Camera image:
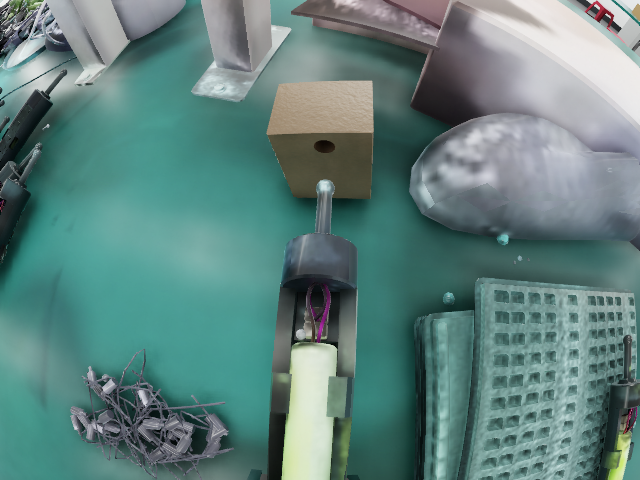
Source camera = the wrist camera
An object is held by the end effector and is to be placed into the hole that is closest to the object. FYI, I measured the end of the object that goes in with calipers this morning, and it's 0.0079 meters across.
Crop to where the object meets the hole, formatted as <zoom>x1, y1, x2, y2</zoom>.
<zoom>290, 80, 430, 220</zoom>
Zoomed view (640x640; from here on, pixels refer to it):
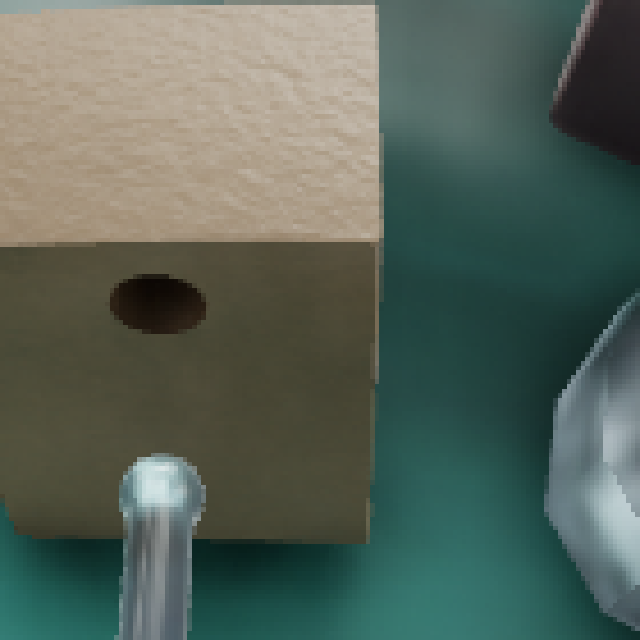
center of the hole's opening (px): [157, 305]
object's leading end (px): [163, 464]
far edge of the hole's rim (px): [155, 334]
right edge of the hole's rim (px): [207, 310]
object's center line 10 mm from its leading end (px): [158, 551]
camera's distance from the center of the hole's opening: 13.3 cm
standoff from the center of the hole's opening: 15.2 mm
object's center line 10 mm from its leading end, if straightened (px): [155, 560]
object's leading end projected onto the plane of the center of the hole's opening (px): [175, 333]
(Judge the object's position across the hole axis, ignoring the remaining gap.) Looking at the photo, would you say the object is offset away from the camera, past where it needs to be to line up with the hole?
Yes
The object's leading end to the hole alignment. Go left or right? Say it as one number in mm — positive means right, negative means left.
-2.0
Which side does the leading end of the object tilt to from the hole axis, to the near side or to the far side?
far side
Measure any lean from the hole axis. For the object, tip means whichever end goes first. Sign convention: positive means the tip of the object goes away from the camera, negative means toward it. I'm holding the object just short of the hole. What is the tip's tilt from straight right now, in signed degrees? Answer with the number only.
9
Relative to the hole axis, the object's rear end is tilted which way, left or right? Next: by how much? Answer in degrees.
1 degree right
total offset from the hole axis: 4.8 mm
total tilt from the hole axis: 9 degrees
